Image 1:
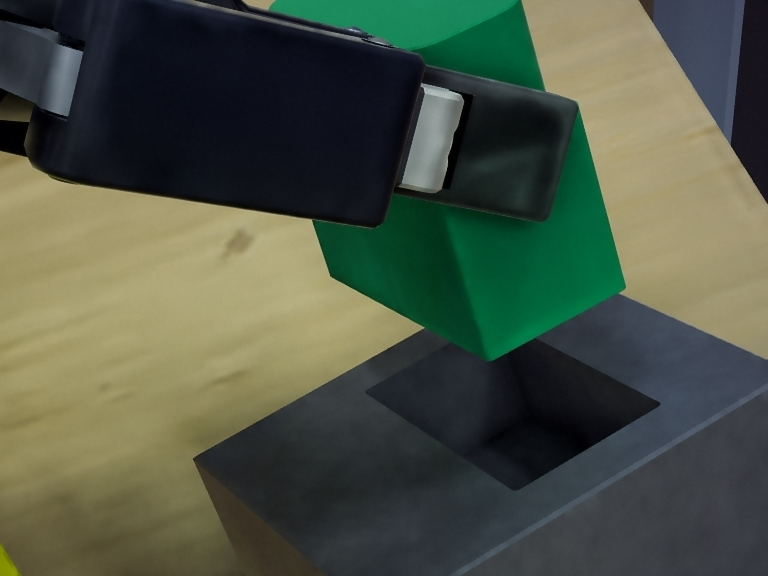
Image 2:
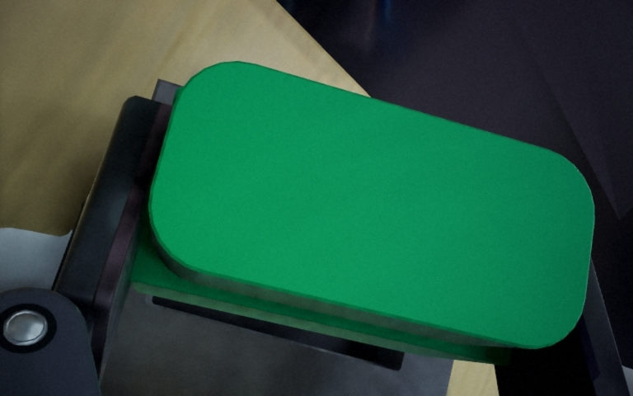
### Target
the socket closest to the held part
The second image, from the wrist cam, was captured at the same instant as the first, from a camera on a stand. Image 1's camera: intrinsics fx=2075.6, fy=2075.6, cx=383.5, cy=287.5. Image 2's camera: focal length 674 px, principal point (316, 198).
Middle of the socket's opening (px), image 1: (504, 397)
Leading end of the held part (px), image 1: (470, 281)
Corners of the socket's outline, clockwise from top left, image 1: (363, 391), (495, 317), (662, 404), (515, 492)
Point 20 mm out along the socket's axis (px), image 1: (471, 310)
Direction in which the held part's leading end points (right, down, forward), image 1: [0.28, 0.87, 0.41]
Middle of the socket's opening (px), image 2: (293, 272)
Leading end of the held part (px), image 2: (300, 252)
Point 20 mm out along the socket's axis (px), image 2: (305, 269)
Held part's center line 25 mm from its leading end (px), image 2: (328, 238)
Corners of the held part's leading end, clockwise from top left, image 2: (173, 145), (448, 218), (424, 356), (133, 291)
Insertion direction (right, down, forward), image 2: [-0.17, 0.14, 0.97]
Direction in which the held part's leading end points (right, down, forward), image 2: [-0.22, 0.18, 0.96]
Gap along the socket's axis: 24 mm
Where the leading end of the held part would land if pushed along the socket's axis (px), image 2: (286, 259)
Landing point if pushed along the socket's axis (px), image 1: (509, 387)
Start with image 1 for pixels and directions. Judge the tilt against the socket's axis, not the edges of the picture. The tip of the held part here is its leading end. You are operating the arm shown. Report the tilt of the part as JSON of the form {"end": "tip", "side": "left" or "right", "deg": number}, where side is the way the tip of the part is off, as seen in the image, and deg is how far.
{"end": "tip", "side": "left", "deg": 3}
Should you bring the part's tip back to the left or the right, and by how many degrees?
The right, 3°
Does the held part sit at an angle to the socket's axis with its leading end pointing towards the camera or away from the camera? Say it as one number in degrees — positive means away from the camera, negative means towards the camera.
1
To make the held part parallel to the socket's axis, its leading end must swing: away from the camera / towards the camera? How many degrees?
1 degree towards
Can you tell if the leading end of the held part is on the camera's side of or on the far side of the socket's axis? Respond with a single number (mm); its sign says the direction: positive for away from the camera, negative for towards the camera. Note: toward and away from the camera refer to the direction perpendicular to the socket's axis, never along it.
3
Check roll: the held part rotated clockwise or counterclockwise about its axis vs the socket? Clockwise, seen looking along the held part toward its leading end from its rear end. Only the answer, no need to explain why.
Counterclockwise
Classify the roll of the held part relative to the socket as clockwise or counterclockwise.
Counterclockwise
